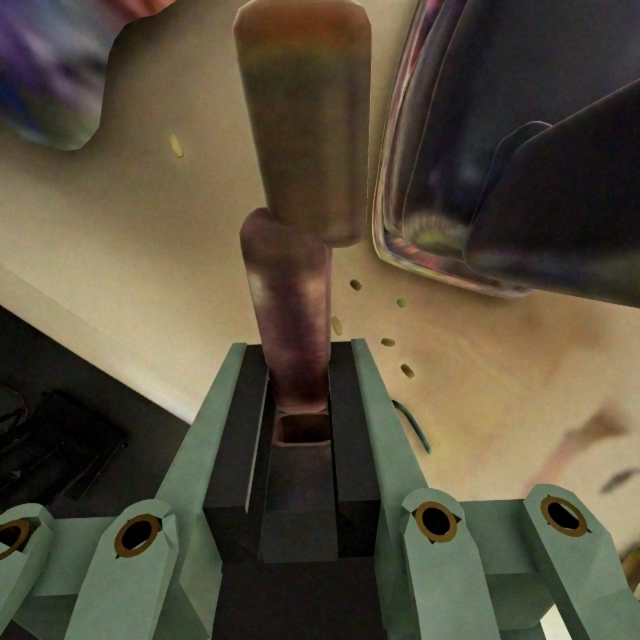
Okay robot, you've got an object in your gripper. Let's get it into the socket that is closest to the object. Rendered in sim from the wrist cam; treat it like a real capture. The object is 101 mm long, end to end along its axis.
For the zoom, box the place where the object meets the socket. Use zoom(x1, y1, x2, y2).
zoom(160, 230, 420, 490)
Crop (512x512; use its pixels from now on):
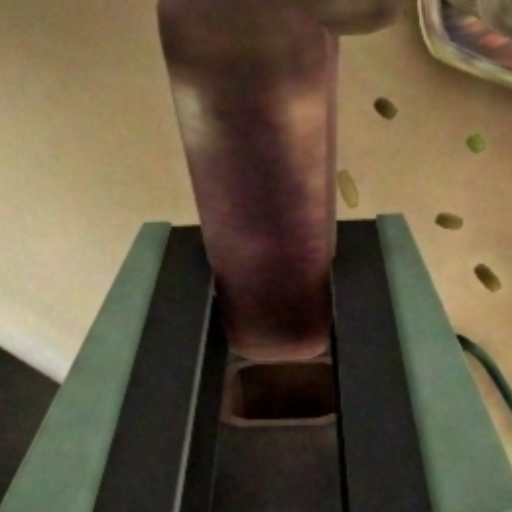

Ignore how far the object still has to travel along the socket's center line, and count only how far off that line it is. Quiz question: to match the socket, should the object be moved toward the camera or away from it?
Toward it

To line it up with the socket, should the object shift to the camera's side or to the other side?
the camera's side

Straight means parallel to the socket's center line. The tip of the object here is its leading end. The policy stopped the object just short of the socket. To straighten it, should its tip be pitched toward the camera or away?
Its tip should be pitched toward the camera.

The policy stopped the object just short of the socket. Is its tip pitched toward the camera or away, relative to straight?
Its tip is pitched away from the camera.

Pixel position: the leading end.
(284, 343)

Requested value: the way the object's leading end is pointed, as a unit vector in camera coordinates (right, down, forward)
[0.02, 0.69, 0.73]

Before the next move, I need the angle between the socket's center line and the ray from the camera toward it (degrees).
33

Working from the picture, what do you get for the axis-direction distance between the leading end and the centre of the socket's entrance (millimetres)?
11

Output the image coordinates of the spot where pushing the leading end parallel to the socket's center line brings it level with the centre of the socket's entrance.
(286, 380)

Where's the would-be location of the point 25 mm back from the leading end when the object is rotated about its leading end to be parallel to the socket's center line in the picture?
(280, 241)
